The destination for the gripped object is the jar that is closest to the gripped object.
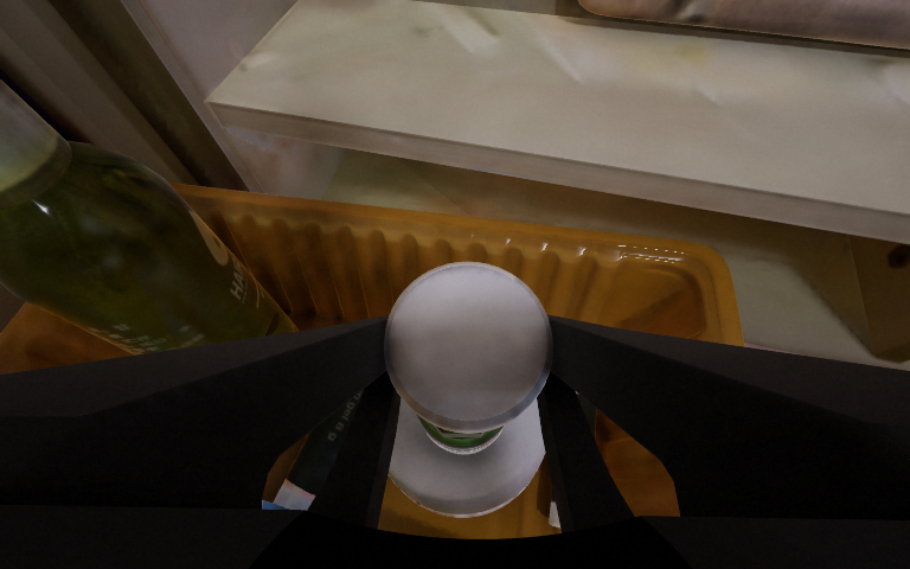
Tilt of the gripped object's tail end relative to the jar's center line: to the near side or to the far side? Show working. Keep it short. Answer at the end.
If it were straight, the gripped object would be seen about 21° from end-on
It's seen about 14° from end-on
Its tail end leans 21 - 14 = 7° to the near side, so its lower end points to the far side
=> near side

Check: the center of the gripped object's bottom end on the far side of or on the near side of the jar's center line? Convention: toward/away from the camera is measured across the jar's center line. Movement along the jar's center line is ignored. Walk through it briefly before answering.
Lower end at [467, 349], jar at [462, 387]
Gap along the axis ≈ 34.2 mm
Pushed straight on, it lands at [468, 395]
Its miss has a component of 8.7 px to the near side
Scale that way ≈ 3.59 px/mm
Offset = 8.7 / 3.59 = 2.4 mm
=> near side

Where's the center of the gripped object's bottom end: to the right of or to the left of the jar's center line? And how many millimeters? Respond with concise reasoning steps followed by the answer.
Lower end at [467, 349], jar at [462, 387]
Gap along the axis ≈ 34.2 mm
Pushed straight on, it lands at [468, 395]
Its miss has a component of 6.5 px right
Scale that way ≈ 3.61 px/mm
Offset = 6.5 / 3.61 = 1.8 mm
=> right, 1.8 mm

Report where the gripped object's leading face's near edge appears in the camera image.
[472, 433]

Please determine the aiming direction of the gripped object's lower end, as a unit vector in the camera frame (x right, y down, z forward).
[0.03, 0.40, 0.92]
